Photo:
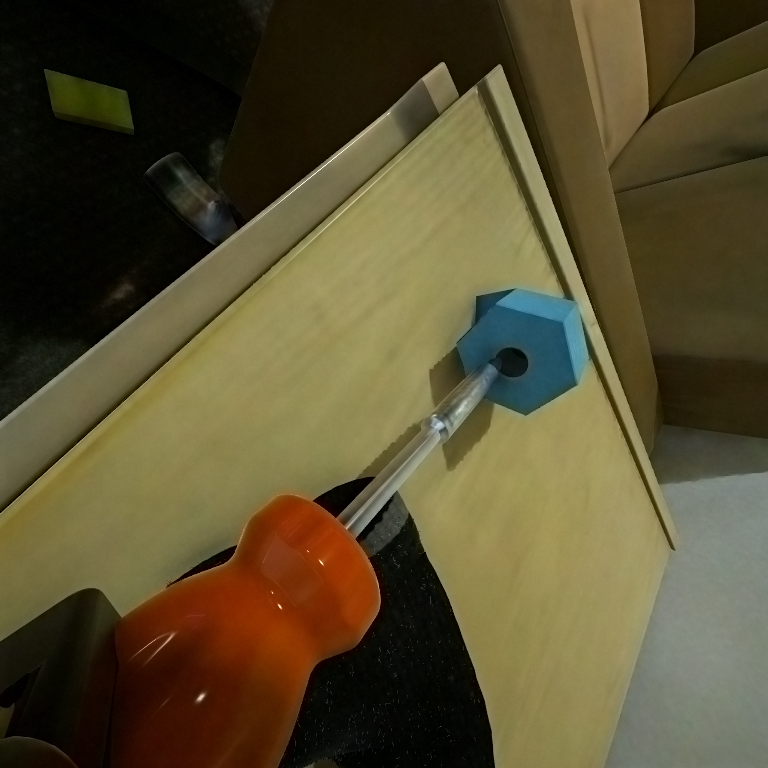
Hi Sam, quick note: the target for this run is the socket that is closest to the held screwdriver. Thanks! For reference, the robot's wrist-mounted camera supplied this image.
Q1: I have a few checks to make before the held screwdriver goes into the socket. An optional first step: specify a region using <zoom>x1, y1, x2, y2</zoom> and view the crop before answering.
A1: <zoom>450, 310, 550, 410</zoom>
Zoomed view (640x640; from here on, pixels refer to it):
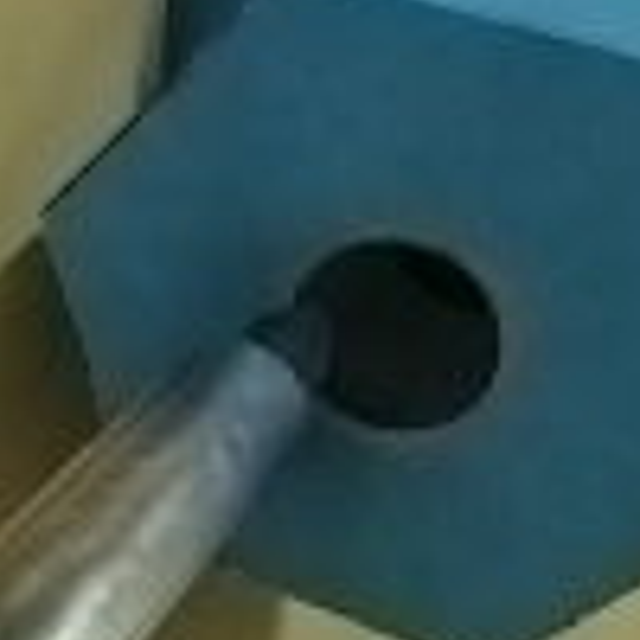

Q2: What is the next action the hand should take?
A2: Move the held screwdriver 4.9 mm to the right. Then slide it straight in.

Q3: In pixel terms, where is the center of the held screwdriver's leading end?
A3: x=316, y=318

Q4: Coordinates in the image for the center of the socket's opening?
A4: x=391, y=337

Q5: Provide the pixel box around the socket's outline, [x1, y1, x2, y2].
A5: [288, 240, 500, 431]

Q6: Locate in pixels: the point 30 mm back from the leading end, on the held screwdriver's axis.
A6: x=144, y=506

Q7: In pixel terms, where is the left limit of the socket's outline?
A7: x=290, y=310

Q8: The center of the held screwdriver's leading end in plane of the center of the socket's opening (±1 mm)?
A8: yes

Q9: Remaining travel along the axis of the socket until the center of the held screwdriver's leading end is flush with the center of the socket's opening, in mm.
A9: 0.4 mm

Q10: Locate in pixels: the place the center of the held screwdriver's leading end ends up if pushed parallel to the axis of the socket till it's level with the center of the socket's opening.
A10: x=318, y=316

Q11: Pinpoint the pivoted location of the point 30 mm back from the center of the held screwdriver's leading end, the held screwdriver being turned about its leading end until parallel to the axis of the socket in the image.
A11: x=141, y=507
